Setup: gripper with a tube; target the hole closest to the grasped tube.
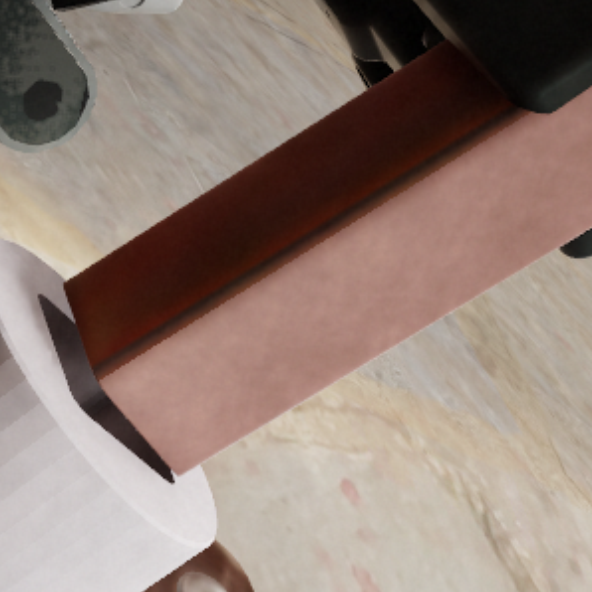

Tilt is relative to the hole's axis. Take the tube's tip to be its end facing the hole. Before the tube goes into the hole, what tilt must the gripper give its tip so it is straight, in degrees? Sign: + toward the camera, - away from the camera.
-4°

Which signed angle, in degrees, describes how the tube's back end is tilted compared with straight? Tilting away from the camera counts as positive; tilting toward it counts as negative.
+4°

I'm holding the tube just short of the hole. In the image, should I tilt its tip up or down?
Down
